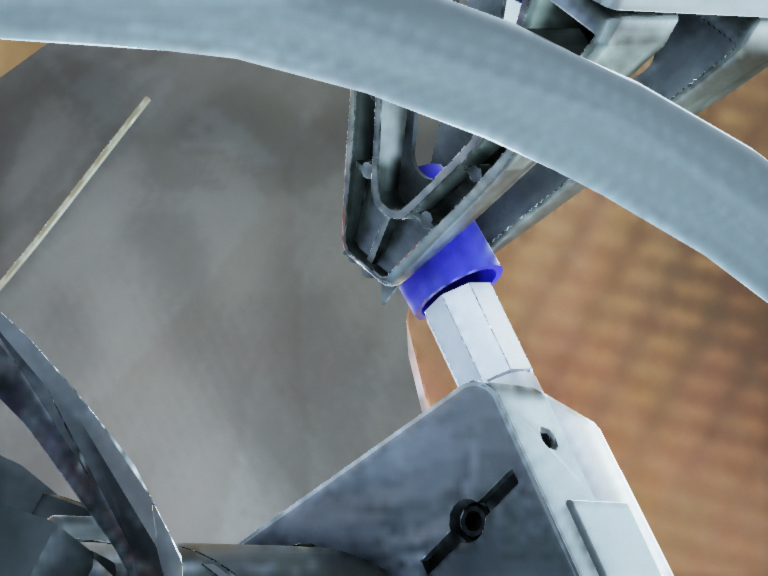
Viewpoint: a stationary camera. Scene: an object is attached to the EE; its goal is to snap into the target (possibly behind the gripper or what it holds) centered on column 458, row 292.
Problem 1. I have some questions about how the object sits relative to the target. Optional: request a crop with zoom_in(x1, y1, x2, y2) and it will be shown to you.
zoom_in(390, 250, 530, 390)
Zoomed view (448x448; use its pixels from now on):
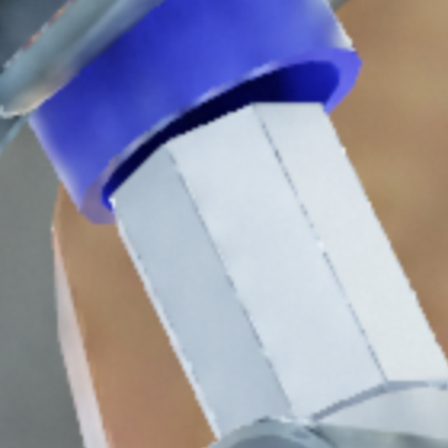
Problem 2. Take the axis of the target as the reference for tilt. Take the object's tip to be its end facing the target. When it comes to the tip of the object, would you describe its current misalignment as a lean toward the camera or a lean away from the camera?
Away
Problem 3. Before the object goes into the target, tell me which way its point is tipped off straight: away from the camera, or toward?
Away
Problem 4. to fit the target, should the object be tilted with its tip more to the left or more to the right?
left
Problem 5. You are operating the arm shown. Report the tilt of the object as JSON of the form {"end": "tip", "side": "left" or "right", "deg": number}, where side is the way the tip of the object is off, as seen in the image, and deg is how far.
{"end": "tip", "side": "right", "deg": 3}
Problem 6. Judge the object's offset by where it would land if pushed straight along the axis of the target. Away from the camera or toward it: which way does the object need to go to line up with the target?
away
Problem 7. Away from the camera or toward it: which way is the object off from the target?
toward
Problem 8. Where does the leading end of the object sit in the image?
(220, 168)
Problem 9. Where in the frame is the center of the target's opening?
(220, 136)
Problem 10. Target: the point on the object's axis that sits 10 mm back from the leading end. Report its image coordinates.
(292, 318)
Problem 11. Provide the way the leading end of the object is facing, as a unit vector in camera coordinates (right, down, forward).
[-0.39, -0.82, 0.42]
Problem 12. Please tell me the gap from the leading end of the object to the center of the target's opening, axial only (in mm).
2.0
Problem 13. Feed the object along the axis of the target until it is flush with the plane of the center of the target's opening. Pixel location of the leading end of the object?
(203, 138)
